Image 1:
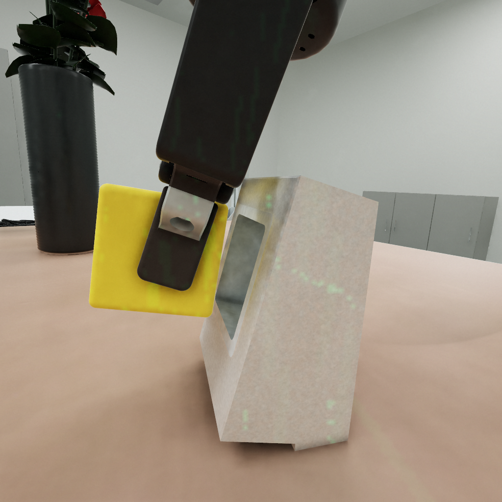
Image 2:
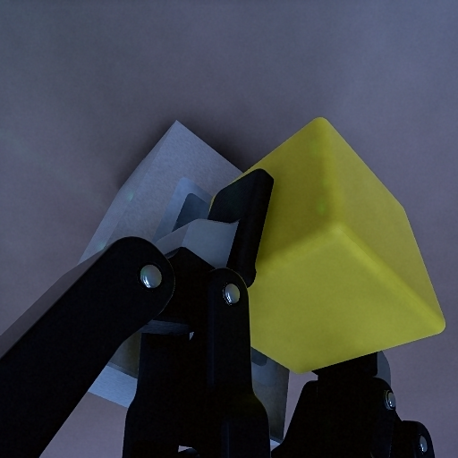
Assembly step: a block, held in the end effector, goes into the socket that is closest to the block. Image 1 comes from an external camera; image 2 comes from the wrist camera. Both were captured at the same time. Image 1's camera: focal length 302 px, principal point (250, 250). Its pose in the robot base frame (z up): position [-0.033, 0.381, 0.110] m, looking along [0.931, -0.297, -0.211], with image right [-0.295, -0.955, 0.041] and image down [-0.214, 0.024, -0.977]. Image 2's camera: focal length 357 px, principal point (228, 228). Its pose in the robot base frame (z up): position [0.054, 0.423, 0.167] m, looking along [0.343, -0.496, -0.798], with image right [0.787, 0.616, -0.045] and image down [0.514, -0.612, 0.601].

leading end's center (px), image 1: (216, 253)
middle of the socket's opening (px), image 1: (235, 269)
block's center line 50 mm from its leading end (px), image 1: (110, 238)
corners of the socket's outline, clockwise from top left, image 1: (238, 213), (266, 225), (232, 342), (214, 298)
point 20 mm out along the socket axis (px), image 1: (196, 260)
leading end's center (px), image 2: (251, 282)
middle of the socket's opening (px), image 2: (225, 274)
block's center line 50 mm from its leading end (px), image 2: (380, 214)
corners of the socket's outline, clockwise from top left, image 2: (189, 190), (281, 256), (265, 369), (142, 302)
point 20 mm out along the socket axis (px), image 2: (260, 254)
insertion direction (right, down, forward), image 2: [-0.62, 0.43, 0.66]
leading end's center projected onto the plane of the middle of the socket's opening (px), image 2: (232, 291)
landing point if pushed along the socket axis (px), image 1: (236, 257)
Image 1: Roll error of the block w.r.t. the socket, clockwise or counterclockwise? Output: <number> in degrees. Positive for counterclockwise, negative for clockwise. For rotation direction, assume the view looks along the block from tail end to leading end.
+1.6
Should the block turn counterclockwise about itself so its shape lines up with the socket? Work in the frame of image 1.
no
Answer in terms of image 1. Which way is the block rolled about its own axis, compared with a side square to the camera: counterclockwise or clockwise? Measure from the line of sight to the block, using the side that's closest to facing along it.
clockwise
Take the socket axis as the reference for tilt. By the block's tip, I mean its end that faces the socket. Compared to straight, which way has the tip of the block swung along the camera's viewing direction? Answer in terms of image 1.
Toward the camera
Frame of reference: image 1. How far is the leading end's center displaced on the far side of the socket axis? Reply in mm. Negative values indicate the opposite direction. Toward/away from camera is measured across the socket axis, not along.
+3.8
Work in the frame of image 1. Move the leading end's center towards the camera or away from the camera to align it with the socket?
towards
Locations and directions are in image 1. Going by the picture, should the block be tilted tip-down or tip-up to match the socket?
tip-down
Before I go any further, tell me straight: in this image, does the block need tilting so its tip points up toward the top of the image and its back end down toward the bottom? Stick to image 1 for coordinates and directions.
No
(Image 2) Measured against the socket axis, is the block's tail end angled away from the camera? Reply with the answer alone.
yes
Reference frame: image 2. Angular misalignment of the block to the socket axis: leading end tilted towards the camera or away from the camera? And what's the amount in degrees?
towards, 7.8°
